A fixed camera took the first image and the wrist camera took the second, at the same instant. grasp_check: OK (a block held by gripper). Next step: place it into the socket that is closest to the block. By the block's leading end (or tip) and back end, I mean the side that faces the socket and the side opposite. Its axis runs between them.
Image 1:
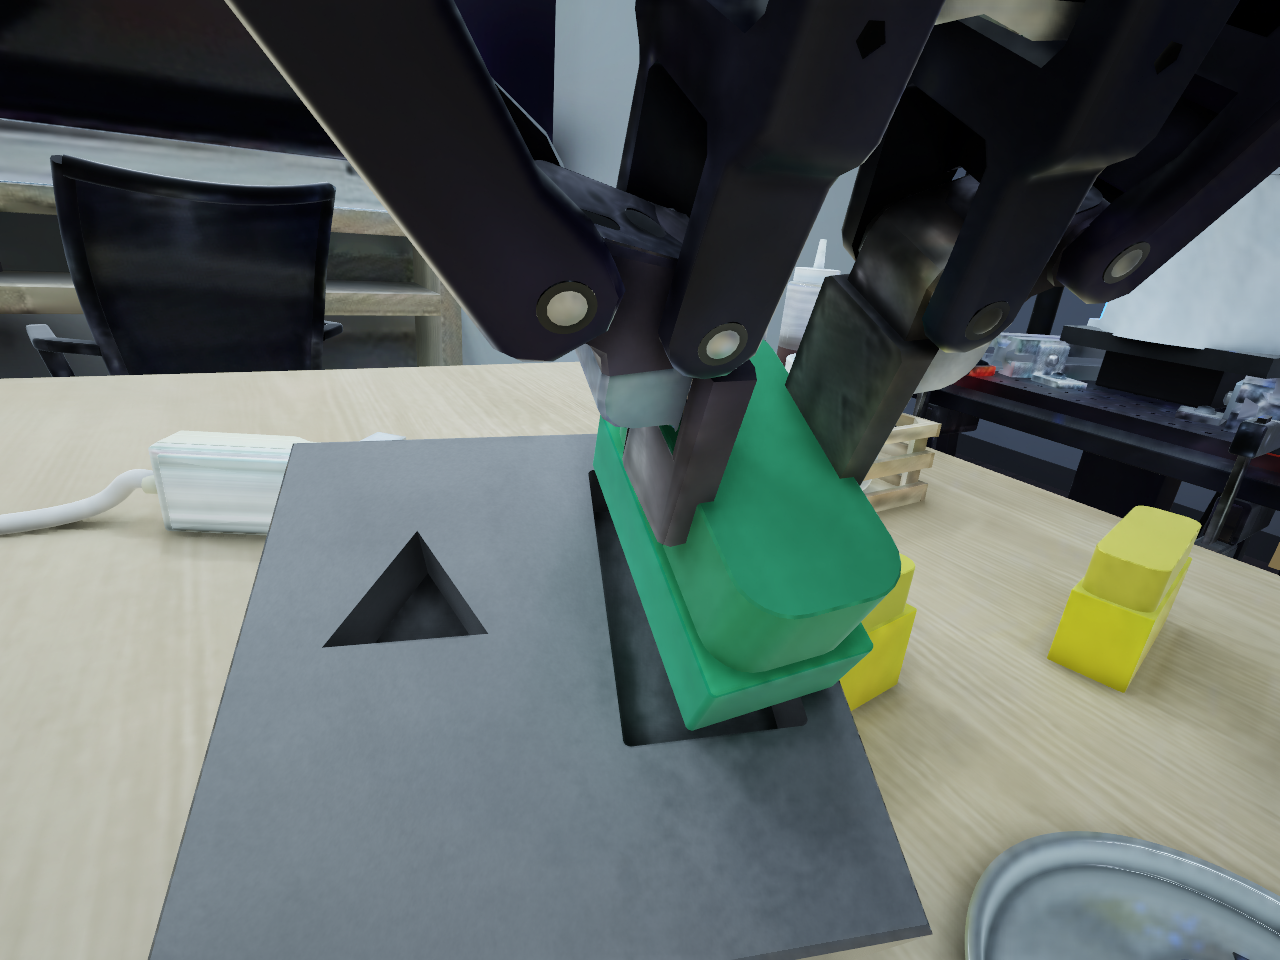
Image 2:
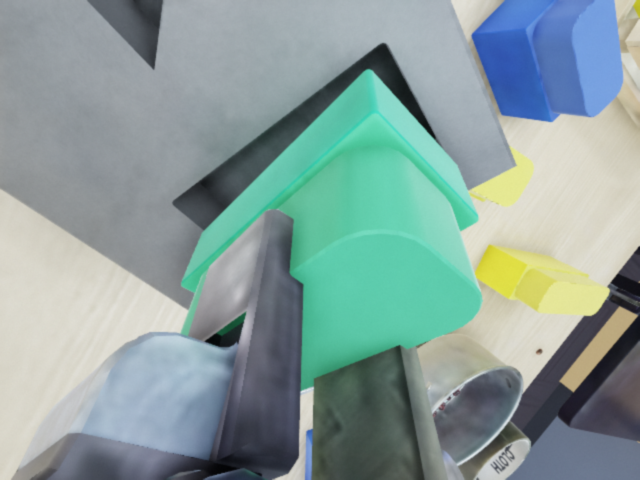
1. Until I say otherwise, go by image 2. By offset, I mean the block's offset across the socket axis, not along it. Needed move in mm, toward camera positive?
2.3 mm
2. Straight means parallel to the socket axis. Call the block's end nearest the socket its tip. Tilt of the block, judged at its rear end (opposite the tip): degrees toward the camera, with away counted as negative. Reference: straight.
-5°
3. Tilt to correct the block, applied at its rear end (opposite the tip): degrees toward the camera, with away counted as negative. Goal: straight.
5°
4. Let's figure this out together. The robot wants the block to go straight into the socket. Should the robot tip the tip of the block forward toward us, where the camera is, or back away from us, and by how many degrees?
Back away from us, 5 degrees.
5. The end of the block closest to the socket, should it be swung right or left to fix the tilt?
It should be swung left.
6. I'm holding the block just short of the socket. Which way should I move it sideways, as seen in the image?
Left.
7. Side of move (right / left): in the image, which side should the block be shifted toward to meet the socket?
Left
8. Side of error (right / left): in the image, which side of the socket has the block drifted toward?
Right
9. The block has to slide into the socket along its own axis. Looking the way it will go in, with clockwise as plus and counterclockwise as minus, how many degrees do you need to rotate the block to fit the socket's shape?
+10°
